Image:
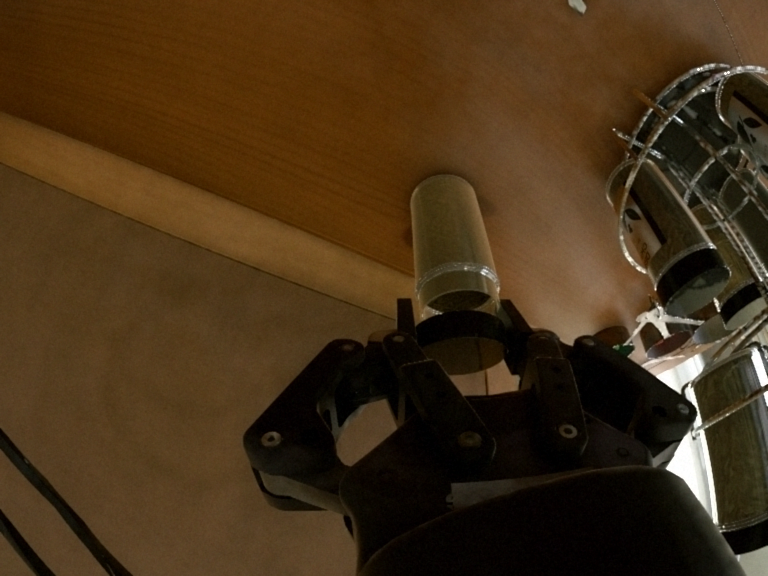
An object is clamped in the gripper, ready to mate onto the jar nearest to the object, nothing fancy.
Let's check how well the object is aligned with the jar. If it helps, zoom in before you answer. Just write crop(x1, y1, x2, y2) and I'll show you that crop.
crop(400, 210, 560, 370)
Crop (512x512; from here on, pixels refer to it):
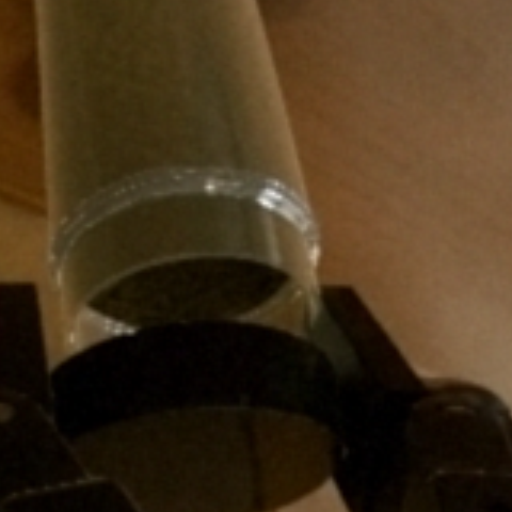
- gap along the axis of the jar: 11.5 mm
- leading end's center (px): x=185, y=399
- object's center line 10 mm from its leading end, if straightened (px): x=192, y=459
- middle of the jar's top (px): x=194, y=331

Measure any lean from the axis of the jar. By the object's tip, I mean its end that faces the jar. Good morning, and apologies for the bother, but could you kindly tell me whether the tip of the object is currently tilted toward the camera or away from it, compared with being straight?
Toward

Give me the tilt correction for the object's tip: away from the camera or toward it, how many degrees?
Away from the camera, 2°
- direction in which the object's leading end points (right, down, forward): [0.02, -0.81, 0.58]
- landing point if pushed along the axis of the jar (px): x=177, y=334

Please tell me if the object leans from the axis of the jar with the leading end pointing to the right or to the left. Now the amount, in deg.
right, 1°

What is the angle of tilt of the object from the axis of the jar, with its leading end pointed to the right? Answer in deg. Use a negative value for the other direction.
1
